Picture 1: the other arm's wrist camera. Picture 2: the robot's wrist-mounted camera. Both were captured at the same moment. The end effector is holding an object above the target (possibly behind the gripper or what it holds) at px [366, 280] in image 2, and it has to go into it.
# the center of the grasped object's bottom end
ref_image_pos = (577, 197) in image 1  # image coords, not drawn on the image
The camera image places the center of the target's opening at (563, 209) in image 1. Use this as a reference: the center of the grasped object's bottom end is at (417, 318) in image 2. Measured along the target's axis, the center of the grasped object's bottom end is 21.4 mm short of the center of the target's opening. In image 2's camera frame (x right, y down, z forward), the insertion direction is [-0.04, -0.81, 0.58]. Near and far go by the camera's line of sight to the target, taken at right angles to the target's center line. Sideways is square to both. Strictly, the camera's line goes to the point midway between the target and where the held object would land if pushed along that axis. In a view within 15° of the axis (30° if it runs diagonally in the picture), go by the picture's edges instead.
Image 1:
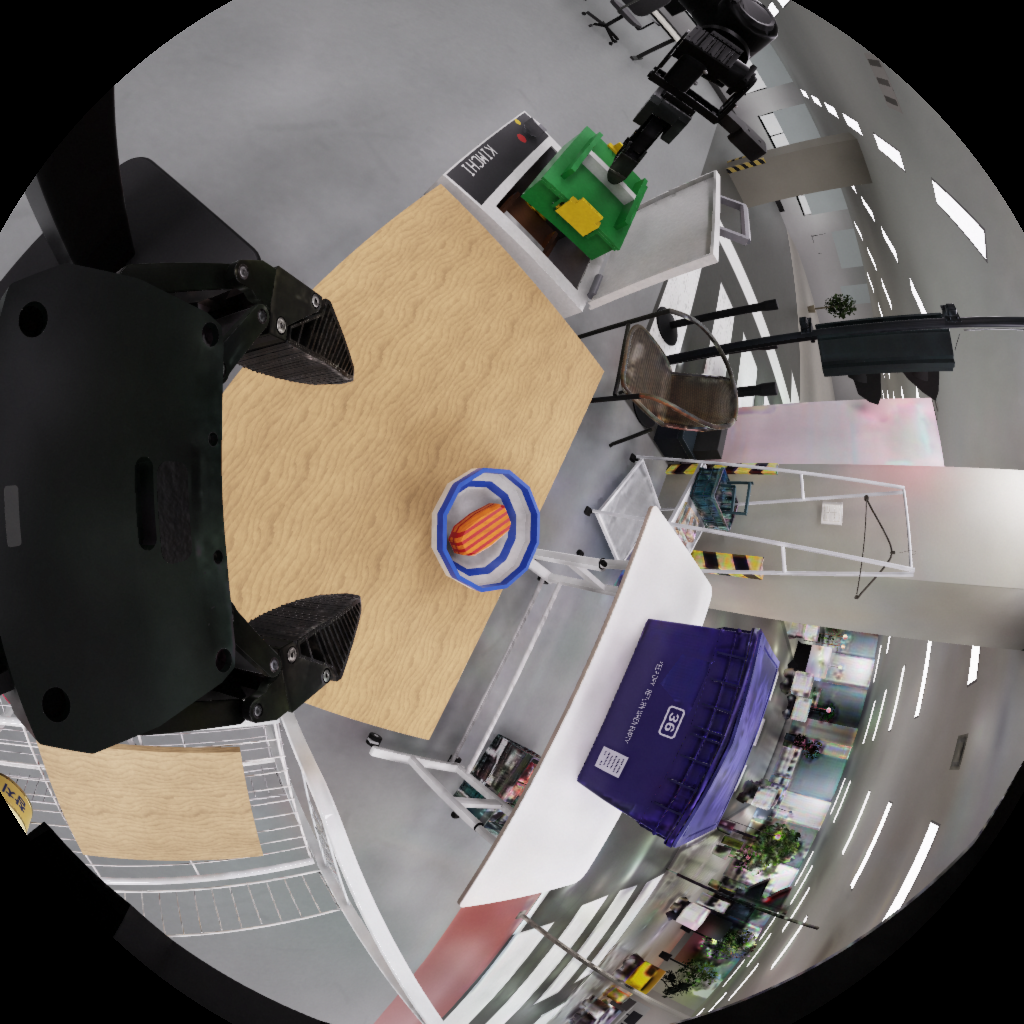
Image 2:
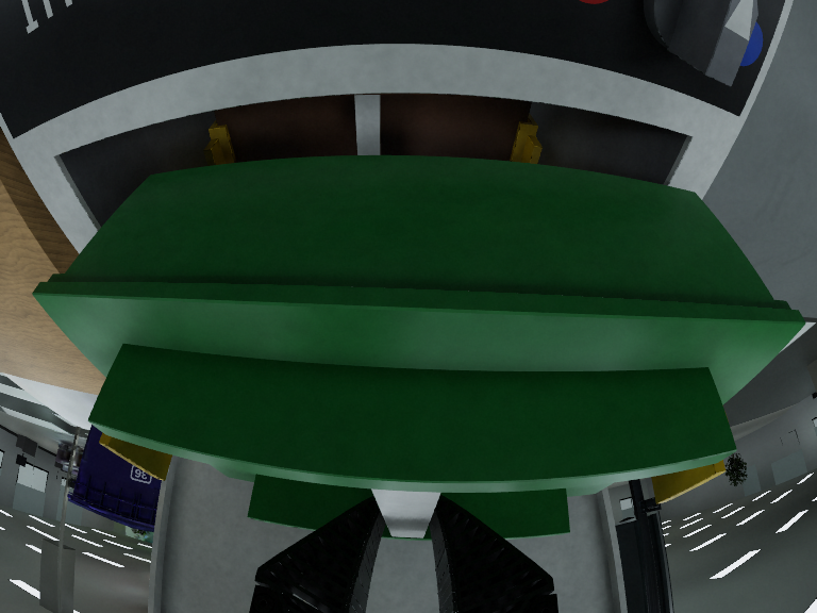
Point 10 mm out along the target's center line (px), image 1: (568, 206)
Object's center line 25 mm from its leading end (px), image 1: (587, 191)
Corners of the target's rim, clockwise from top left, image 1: (551, 145), (611, 214), (577, 290), (495, 206)
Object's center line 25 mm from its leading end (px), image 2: (415, 368)
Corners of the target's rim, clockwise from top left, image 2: (53, 156), (693, 136), (557, 358), (201, 364)
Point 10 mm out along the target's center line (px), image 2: (365, 297)
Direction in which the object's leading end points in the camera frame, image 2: [0.05, -0.75, 0.66]
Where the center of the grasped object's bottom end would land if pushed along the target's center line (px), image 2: (414, 279)
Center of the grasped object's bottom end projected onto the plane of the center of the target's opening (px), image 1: (567, 203)
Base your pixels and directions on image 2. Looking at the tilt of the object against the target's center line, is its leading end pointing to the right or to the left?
Right
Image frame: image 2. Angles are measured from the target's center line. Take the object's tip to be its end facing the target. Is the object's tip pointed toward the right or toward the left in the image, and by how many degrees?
Toward the right, 5°
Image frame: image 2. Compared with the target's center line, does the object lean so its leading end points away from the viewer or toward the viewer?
Away
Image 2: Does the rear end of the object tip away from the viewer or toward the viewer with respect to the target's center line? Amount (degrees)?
Toward, 6 degrees
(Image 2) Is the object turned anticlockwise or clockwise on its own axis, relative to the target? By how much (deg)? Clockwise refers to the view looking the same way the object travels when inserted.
Anticlockwise, 1 degree
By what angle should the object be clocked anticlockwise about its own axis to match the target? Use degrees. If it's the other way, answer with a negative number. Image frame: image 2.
-1
